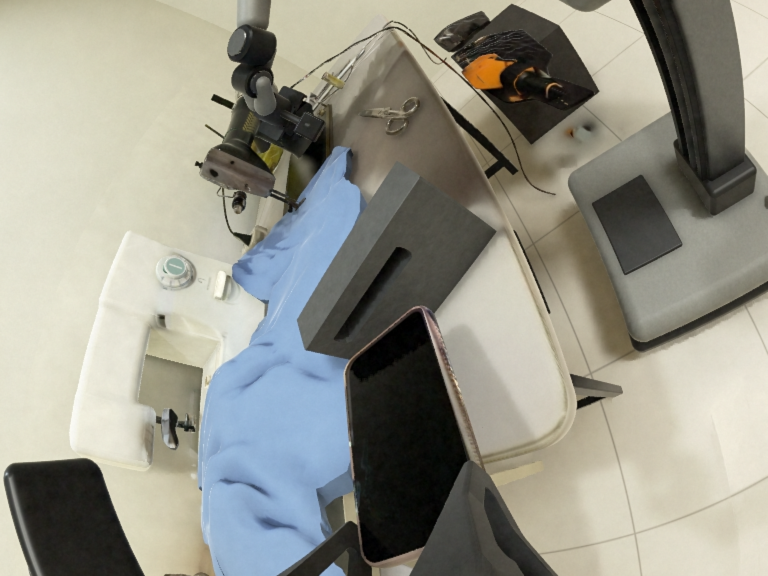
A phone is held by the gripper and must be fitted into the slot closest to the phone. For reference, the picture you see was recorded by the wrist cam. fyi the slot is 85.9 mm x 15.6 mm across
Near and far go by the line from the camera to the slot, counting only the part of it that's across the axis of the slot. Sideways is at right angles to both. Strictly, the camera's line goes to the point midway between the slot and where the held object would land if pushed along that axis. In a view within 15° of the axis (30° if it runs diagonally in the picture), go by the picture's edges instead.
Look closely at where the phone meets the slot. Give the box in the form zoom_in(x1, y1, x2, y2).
zoom_in(210, 90, 640, 520)
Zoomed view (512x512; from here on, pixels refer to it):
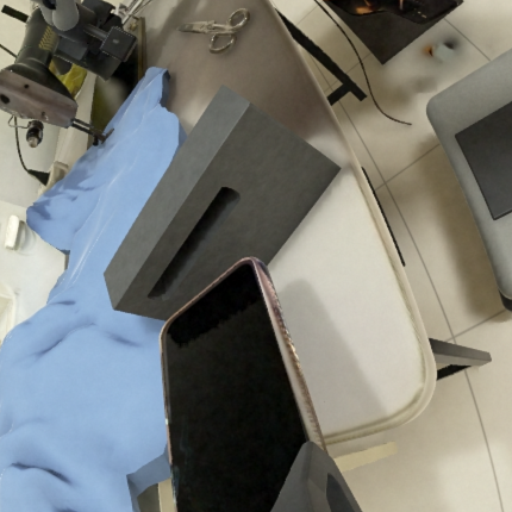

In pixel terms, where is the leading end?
[208, 293]

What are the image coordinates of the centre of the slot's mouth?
[192, 248]

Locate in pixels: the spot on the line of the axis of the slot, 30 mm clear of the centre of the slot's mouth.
[211, 282]

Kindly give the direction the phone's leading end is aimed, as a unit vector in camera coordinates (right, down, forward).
[-0.12, -0.54, 0.83]

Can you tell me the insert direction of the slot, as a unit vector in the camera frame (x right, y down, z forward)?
[-0.36, -0.57, 0.74]

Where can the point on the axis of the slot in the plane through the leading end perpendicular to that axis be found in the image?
[201, 265]

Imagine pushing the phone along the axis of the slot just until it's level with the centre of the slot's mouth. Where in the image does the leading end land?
[198, 276]

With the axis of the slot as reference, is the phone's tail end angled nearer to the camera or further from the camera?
Nearer

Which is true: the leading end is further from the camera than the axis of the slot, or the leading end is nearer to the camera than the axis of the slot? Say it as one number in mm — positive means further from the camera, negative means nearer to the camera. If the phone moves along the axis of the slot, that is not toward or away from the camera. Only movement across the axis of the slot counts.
23.5

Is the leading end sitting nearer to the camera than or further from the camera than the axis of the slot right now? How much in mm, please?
23.5 mm further

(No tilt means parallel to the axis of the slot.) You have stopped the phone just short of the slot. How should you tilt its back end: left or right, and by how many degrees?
Right, 12°

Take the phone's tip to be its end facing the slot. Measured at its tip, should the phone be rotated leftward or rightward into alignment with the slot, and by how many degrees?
Leftward, 12°

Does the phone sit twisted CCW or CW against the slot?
It sits twisted 11° CW.

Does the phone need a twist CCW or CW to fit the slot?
It needs an 11° twist CCW.
